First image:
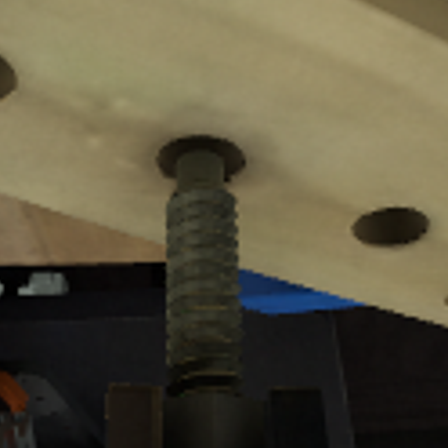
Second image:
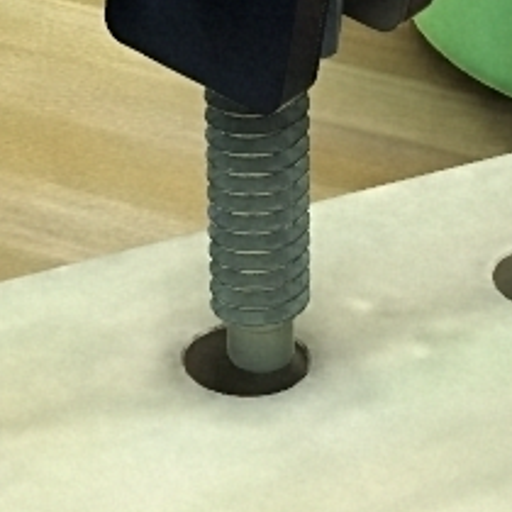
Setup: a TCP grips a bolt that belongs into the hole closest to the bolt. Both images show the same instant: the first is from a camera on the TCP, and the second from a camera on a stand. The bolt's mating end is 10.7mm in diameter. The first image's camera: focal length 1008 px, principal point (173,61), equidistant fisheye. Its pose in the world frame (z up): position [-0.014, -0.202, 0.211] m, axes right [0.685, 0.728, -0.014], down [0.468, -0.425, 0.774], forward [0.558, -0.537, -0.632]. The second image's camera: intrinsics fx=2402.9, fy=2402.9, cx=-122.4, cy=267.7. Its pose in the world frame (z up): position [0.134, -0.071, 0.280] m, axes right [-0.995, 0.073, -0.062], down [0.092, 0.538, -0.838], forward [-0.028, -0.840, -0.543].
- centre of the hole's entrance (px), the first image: (200,162)
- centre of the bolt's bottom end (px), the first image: (199,161)
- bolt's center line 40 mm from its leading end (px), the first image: (206,406)
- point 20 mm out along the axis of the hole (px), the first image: (200,274)
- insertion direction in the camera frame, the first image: [0.01, -0.77, 0.63]
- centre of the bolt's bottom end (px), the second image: (261,355)
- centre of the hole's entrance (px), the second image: (245,358)
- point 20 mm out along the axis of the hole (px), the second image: (249,208)
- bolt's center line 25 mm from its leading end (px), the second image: (257,165)
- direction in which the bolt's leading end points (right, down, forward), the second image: [0.10, 0.84, 0.54]
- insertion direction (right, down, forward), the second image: [0.06, 0.84, 0.54]
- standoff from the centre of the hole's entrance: 1.1 mm
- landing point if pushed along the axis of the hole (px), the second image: (260,363)
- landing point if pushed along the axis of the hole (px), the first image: (199,155)

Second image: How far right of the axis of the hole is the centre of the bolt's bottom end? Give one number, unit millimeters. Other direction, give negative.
1.7

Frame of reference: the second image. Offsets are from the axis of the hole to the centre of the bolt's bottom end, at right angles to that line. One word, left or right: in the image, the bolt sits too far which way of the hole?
right

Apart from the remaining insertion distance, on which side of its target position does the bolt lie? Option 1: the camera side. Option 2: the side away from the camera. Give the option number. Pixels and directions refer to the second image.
1

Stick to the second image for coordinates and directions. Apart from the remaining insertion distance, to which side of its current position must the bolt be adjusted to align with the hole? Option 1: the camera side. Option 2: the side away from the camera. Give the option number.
2

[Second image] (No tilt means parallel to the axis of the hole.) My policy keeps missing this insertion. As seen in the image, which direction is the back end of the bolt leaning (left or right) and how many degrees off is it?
Left, 2.2 degrees

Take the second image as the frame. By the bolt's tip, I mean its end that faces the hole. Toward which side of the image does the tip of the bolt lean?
Right
